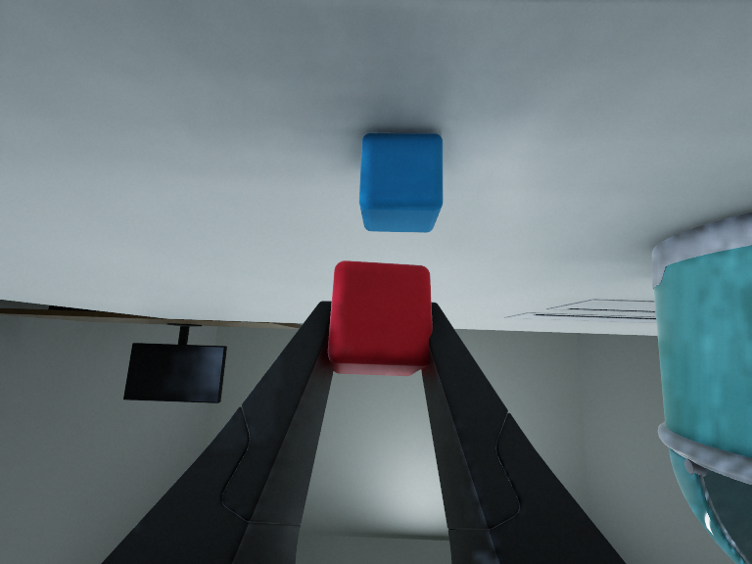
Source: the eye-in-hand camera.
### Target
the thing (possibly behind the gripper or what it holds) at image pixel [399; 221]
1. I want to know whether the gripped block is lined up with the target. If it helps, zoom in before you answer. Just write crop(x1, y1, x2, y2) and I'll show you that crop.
crop(190, 40, 560, 410)
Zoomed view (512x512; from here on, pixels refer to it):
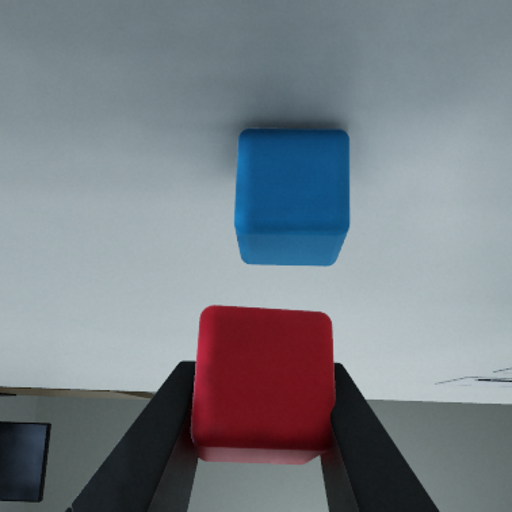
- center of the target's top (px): [289, 251]
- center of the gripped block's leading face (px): [261, 330]
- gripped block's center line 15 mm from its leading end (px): [259, 399]
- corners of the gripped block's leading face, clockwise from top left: [202, 299], [332, 307], [307, 353], [204, 348]
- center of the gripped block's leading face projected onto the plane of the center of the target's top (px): [264, 228]
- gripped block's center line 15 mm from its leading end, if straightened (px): [259, 401]
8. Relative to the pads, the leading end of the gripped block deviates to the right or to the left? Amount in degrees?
0°
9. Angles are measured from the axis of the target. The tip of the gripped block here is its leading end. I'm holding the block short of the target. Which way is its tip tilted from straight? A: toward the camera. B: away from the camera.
B
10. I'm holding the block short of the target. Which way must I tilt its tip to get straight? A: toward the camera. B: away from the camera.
A
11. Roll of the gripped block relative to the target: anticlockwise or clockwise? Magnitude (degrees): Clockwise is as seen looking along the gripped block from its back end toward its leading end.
clockwise, 7°
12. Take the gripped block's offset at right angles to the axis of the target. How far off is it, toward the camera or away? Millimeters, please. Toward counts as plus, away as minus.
+13.7 mm
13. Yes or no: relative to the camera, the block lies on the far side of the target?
No
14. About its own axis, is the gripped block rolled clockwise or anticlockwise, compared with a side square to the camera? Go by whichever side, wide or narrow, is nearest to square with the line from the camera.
clockwise
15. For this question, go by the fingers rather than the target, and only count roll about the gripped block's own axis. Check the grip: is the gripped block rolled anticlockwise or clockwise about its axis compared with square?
clockwise
